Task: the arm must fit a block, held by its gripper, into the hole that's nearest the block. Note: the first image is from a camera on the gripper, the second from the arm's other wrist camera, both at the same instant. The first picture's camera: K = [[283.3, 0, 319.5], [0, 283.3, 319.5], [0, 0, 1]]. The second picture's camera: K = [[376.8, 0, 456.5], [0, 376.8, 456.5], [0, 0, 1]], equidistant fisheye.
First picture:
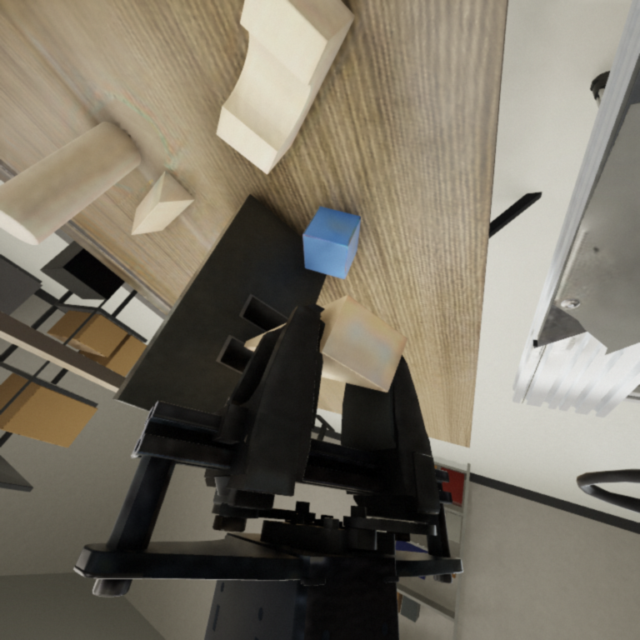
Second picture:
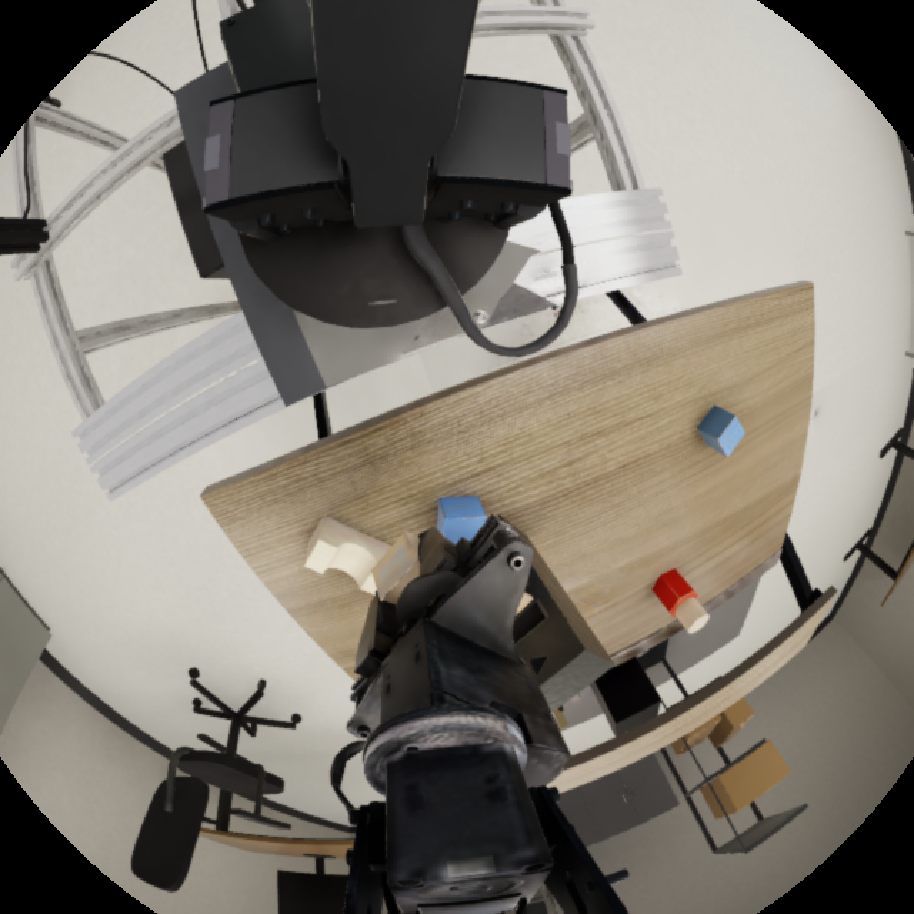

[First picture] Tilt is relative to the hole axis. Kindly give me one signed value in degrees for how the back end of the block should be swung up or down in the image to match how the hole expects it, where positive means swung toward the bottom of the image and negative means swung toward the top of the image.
-3°
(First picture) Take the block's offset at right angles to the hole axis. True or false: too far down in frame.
False
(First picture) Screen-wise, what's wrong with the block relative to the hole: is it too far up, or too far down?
It's too far up on the screen.
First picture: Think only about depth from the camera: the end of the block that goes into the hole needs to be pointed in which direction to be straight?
Toward the camera
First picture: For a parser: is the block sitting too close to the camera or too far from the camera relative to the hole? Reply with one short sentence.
It is too far from the camera.
